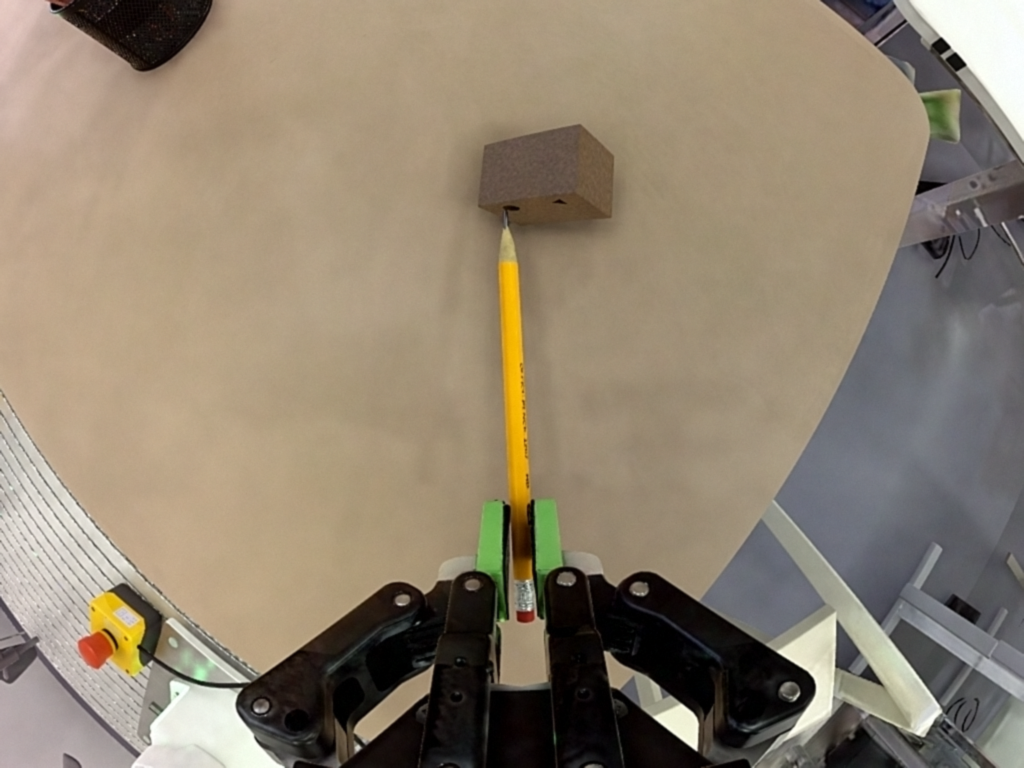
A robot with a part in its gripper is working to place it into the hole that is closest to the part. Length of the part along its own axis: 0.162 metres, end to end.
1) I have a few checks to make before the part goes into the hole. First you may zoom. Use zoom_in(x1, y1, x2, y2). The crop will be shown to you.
zoom_in(450, 180, 550, 280)
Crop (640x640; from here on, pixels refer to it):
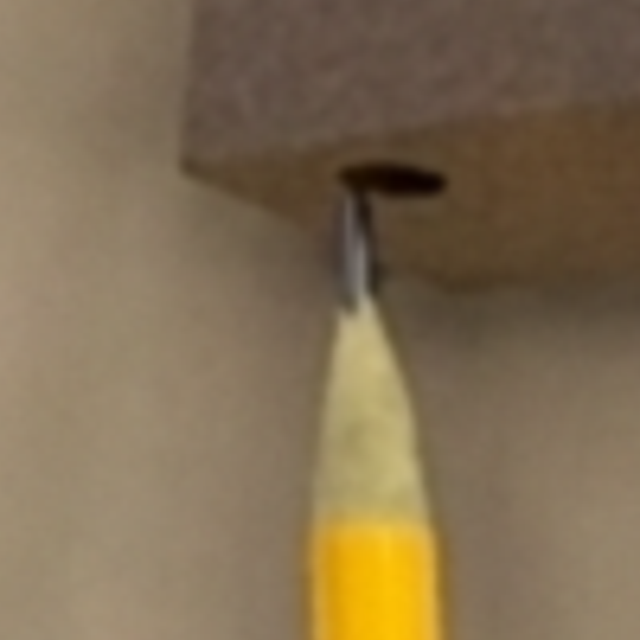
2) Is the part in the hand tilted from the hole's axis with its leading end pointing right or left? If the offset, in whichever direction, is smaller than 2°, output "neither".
Left
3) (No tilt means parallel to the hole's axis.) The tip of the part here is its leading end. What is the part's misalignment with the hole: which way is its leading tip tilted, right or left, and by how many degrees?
Left, 7 degrees
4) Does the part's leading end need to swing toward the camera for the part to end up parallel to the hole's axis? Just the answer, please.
Yes
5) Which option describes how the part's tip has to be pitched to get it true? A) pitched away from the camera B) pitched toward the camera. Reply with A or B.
B
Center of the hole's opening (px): (392, 180)
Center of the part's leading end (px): (354, 189)
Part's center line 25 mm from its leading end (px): (371, 529)
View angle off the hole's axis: 72°
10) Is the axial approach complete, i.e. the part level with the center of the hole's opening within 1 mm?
Yes
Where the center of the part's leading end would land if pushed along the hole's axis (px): (355, 176)
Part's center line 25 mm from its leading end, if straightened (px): (320, 558)
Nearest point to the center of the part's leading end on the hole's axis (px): (390, 193)
